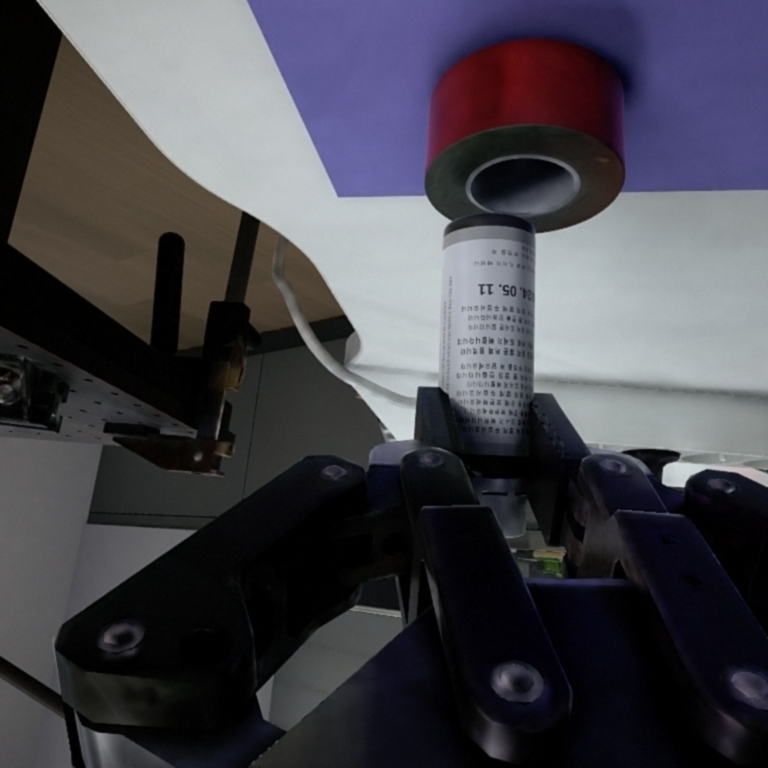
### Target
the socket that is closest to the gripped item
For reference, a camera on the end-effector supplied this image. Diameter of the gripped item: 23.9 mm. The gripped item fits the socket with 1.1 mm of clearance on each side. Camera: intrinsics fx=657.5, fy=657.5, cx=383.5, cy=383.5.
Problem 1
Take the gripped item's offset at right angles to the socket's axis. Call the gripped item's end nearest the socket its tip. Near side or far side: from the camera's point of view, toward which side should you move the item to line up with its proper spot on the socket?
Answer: Far side
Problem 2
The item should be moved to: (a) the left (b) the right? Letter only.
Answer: b
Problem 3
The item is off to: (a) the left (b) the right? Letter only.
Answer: a
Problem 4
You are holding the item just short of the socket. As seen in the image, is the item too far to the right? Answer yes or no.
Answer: No
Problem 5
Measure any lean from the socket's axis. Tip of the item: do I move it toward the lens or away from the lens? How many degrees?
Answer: Away from the lens, 9°
